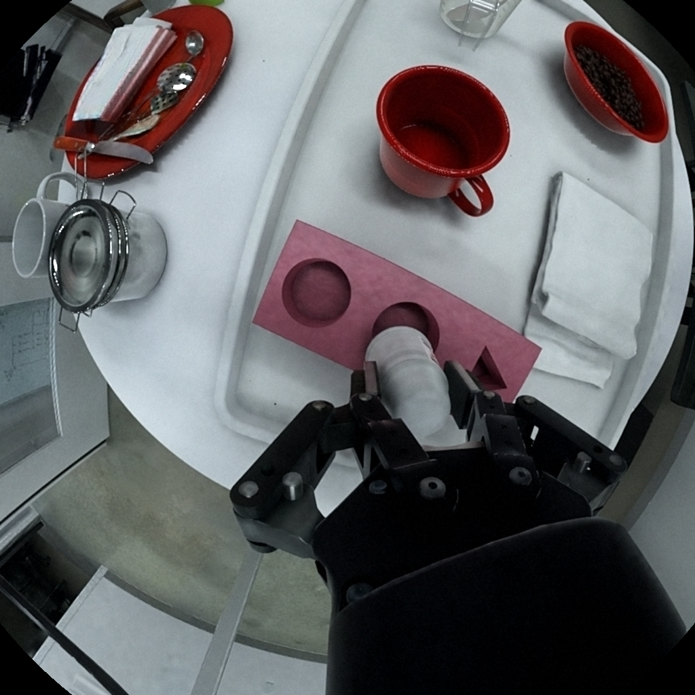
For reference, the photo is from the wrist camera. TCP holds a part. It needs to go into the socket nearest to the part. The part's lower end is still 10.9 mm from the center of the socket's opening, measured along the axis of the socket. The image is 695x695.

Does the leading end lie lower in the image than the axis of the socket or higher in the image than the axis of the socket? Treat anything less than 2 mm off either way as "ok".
Lower

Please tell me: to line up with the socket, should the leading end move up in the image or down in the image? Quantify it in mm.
Up, 13.3 mm

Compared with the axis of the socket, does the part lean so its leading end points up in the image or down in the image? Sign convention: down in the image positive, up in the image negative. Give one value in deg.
-6

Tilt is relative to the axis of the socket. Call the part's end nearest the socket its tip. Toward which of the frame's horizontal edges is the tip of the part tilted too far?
Toward the top edge

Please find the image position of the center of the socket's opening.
(406, 336)

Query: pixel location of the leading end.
(399, 358)

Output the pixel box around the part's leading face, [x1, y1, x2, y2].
[365, 325, 432, 389]

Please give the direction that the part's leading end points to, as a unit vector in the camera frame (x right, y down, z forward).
[0.01, -0.33, 0.94]

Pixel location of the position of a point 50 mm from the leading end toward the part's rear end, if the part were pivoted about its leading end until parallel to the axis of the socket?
(410, 384)

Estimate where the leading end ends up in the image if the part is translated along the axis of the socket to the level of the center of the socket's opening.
(397, 354)

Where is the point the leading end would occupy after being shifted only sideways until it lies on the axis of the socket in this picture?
(408, 339)
